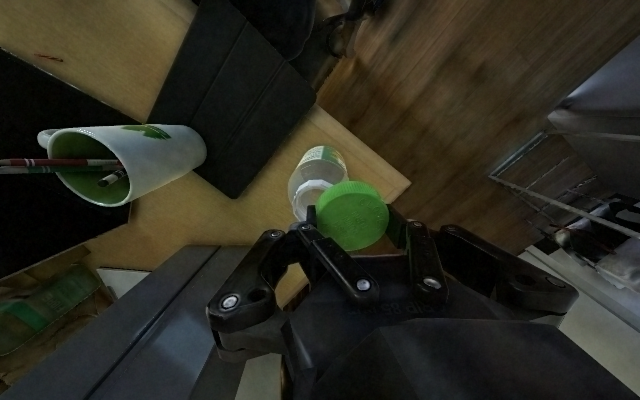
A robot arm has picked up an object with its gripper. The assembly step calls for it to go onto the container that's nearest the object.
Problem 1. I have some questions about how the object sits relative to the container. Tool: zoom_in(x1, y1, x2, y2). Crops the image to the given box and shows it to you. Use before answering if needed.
zoom_in(250, 120, 420, 290)
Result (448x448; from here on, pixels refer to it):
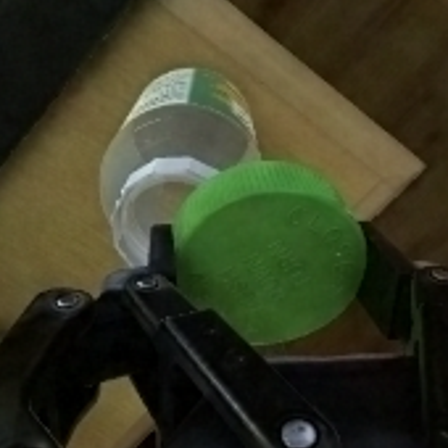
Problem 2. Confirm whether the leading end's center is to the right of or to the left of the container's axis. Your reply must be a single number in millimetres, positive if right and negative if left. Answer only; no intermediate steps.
30.6
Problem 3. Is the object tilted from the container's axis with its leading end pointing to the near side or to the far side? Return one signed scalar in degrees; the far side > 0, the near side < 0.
-7
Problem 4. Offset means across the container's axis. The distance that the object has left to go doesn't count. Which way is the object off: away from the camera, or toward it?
toward
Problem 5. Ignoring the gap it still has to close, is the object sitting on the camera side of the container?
Yes
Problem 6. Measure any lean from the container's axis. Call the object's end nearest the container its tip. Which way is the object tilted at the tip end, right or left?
Left
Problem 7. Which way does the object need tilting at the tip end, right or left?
Right
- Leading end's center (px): (259, 240)
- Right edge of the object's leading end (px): (347, 236)
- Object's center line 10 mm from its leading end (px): (264, 258)
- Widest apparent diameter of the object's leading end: 180 px
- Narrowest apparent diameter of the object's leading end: 144 px
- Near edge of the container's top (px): (173, 168)
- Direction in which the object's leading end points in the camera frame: [-0.05, -0.53, 0.85]
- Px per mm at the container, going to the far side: 2.2
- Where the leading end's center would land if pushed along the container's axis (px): (252, 200)
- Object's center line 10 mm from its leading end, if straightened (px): (261, 255)
